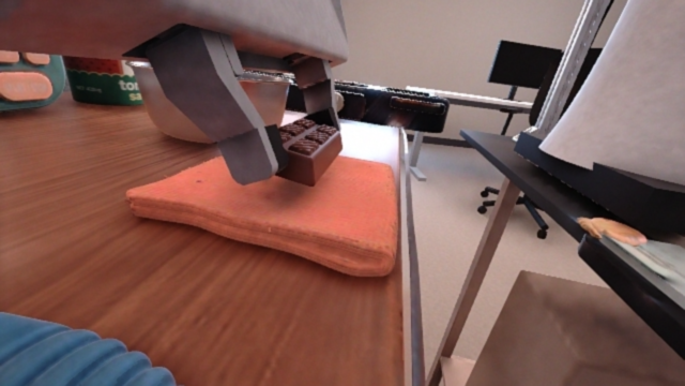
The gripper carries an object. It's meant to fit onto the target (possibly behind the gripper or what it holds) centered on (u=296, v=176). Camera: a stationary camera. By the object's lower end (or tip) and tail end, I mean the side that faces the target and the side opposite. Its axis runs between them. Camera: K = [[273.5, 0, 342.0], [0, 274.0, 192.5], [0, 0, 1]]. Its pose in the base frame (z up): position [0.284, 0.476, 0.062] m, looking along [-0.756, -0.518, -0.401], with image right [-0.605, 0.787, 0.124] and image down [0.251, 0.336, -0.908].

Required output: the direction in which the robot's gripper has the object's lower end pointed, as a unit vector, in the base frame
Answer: [0.06, -0.12, -0.99]

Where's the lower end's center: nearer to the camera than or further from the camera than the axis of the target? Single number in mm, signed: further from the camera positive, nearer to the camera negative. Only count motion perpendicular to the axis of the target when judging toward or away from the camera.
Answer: 4
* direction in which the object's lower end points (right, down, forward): [-0.25, 0.87, 0.42]
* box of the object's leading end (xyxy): [235, 133, 342, 188]
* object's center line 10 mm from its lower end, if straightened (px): [301, 136]

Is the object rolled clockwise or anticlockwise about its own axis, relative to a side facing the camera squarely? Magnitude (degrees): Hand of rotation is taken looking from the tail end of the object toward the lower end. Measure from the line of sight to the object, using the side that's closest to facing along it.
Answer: clockwise, 15 deg
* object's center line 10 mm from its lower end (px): [303, 136]
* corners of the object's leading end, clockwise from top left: [235, 163], [291, 133], [342, 149], [313, 188]
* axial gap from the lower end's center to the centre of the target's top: 10 mm

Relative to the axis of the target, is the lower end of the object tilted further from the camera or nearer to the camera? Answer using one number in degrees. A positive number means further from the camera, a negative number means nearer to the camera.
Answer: 2

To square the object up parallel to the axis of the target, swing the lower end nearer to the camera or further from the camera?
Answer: nearer
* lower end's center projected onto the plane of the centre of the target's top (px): [299, 173]
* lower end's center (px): [300, 154]
